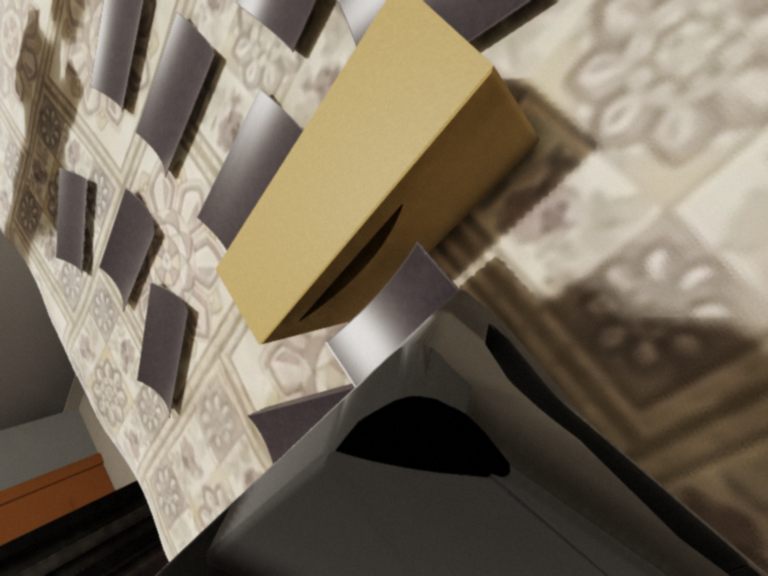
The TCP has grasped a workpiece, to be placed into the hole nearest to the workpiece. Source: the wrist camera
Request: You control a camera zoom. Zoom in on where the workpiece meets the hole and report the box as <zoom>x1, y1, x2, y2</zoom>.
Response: <zoom>240, 170, 450, 380</zoom>
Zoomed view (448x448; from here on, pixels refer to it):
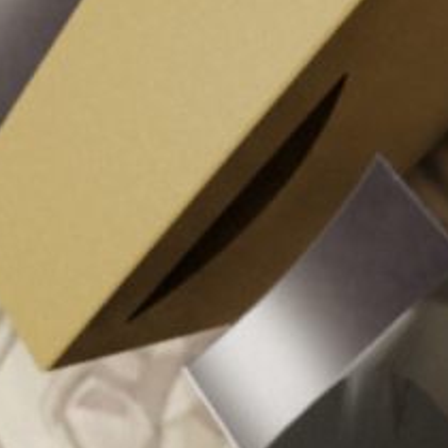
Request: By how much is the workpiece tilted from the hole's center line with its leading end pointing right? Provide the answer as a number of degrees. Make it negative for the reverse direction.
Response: -1
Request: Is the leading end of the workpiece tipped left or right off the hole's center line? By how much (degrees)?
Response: left, 1 degree
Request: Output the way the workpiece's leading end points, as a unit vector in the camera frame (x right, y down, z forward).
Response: [-0.58, -0.75, 0.32]
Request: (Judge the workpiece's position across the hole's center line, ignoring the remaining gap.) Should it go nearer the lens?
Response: Yes
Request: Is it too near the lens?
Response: No
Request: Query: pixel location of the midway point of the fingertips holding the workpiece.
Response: [372, 409]
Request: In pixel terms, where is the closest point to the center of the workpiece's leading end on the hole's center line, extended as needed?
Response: [276, 256]
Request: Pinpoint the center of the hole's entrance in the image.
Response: [244, 210]
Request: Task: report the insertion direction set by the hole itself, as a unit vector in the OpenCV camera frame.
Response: [-0.57, -0.77, 0.28]
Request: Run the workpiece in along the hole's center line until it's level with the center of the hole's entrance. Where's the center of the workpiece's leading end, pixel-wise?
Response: [250, 224]
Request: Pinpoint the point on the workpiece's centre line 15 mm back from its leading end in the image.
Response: [341, 347]
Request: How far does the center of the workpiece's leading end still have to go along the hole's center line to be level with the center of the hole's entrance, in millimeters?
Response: 8.5 mm
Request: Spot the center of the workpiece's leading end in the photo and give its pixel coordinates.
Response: [282, 268]
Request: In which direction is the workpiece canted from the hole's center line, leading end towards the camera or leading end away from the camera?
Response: away
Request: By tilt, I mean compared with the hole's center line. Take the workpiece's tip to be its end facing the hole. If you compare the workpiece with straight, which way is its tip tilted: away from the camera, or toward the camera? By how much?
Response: Away from the camera, 2 degrees
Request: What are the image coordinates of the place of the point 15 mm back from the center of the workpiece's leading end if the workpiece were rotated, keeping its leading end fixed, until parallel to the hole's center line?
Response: [340, 349]
